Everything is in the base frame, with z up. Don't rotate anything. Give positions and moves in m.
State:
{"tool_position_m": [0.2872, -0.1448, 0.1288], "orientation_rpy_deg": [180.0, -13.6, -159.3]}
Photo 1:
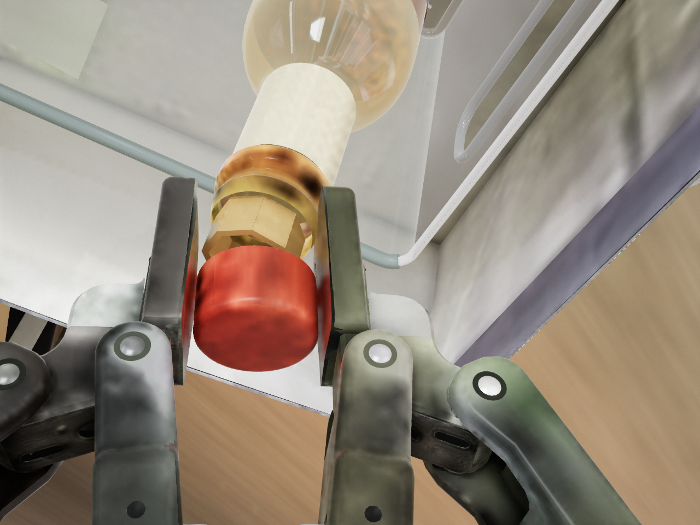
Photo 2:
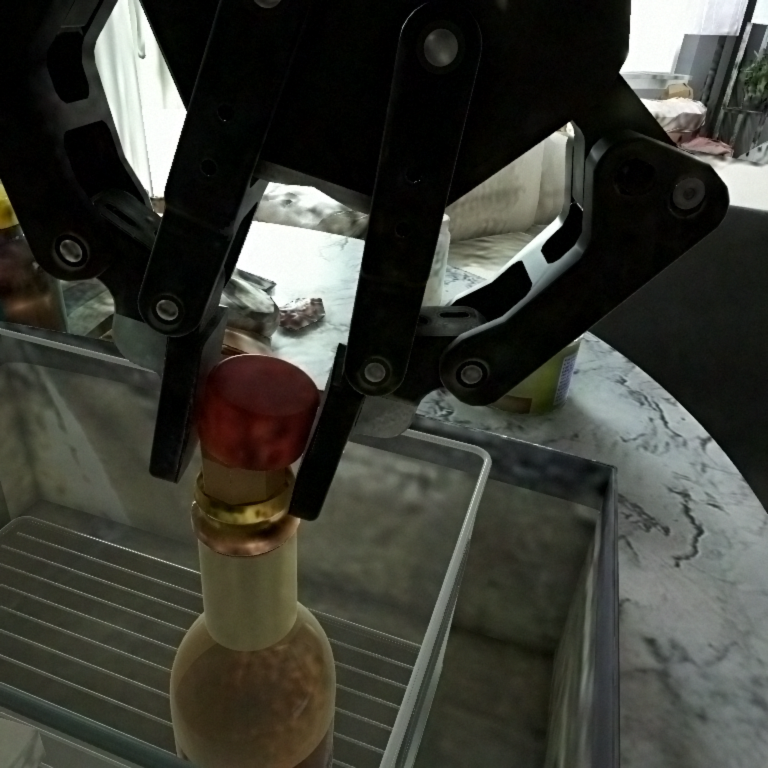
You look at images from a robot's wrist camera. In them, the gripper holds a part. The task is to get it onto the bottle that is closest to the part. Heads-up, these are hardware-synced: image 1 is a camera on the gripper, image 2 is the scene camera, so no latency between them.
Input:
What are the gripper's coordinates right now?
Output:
[0.2872, -0.1448, 0.1288]
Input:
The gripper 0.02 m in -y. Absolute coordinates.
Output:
[0.2872, -0.1648, 0.1288]
